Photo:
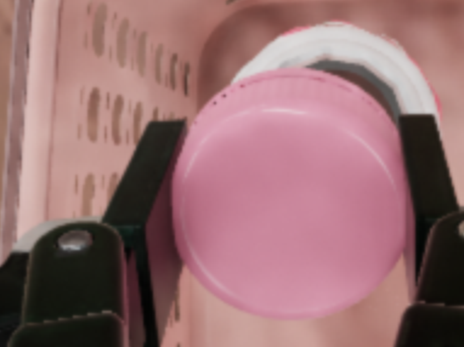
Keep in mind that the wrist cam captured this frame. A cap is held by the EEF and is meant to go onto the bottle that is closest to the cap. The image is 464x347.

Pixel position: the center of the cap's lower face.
(293, 175)
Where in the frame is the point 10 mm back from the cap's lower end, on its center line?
(291, 201)
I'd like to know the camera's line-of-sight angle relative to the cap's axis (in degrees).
26
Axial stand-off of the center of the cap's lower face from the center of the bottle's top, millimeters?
Hard to tell from nearly end-on: probably 10 to 29 mm. A side view would settle it.
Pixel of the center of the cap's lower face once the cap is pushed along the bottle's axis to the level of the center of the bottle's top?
(297, 171)
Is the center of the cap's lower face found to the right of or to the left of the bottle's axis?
left
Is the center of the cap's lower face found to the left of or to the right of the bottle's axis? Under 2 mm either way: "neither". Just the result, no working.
left
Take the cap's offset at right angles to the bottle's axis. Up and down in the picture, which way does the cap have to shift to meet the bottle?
Up
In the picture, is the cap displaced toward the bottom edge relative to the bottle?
Yes
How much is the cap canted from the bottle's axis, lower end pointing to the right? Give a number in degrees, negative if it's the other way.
0
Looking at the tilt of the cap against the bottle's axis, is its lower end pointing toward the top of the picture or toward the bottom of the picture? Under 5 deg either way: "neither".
up
